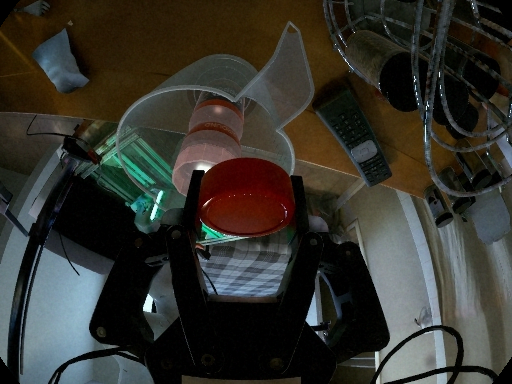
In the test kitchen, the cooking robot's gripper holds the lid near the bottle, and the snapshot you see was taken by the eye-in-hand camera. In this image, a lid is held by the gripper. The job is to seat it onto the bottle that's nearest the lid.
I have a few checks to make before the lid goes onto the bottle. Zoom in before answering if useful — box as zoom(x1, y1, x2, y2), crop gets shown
zoom(120, 40, 390, 310)
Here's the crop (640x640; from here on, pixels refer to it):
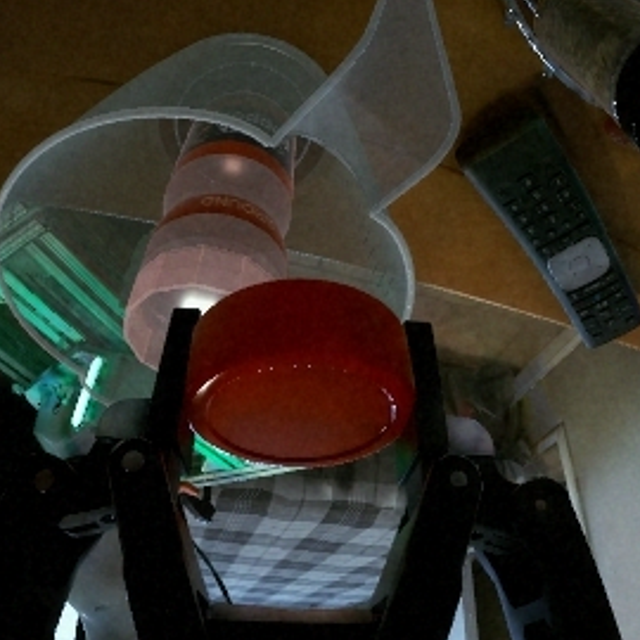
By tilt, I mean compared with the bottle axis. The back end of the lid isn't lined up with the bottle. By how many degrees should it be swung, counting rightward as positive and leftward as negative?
-2°
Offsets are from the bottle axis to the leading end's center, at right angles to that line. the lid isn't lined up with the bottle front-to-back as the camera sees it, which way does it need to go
back, away from the camera
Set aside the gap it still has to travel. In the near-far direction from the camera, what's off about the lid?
It's too near the camera.
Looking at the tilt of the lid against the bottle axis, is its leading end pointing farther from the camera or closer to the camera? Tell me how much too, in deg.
Farther, 1 degree
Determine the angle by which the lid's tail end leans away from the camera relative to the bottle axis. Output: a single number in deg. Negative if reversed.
-1
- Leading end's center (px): (298, 355)
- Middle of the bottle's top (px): (200, 342)
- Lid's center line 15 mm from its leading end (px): (298, 405)
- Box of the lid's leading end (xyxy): [190, 276, 406, 411]
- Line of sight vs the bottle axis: 52 degrees
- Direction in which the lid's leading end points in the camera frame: [-0.03, -0.80, 0.61]
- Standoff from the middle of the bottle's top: 14.2 mm
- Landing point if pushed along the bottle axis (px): (300, 313)
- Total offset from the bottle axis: 32.2 mm
